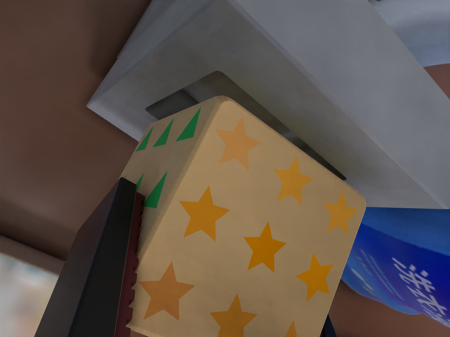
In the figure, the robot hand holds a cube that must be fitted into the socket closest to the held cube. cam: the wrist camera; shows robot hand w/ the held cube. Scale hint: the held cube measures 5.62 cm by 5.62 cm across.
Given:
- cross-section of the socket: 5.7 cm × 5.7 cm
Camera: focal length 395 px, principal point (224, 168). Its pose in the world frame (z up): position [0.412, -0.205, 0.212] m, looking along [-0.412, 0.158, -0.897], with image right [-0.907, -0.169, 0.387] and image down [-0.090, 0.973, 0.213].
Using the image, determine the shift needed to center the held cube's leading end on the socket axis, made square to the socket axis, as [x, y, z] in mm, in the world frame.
[2.0, 3.0, -11.3]
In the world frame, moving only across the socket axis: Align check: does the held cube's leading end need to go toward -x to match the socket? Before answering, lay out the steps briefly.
Move to the right ≈ -6.0 mm, along [-0.84, 0.28, 0.46]
Move further from the camera ≈ 10.2 mm, along [-0.30, 0.46, -0.84]
x: -6.0 × -0.84 + 10.2 × -0.3 = 2.0 mm
Answer: no
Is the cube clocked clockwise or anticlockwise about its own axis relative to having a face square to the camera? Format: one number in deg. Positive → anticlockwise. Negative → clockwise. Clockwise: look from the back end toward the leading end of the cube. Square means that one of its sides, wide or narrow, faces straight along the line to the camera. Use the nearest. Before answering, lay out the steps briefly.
Across its leading end, its midline runs from (178, 109) to (308, 196)
Square to the camera, that would run from (171, 120) to (328, 193)
So it's rolled about 27° clockwise
Answer: -27
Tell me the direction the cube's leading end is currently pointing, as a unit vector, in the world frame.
[-0.41, -0.88, -0.26]
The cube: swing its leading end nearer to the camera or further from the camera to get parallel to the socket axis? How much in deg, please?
further, 4°
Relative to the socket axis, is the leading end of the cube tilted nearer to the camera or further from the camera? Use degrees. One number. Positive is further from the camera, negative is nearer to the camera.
-4
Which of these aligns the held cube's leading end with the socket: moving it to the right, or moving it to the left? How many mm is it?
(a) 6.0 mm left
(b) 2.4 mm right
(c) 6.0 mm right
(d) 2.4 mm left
a
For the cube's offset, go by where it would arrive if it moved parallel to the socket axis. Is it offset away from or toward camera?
Toward
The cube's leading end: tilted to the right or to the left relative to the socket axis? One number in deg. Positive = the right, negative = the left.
-1
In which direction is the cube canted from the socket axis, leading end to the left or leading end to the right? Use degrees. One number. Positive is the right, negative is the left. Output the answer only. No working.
-1
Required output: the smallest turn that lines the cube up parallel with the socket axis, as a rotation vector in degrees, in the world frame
[3, -1, -2]
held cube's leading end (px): (249, 156)
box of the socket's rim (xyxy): [143, 68, 349, 184]
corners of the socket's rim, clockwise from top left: (143, 109), (218, 68), (349, 180), (248, 184)
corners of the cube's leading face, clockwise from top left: (149, 122), (223, 89), (372, 199), (263, 194)
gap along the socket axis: 7.3 mm
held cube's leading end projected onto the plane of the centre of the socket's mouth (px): (258, 138)
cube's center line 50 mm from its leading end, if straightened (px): (178, 303)
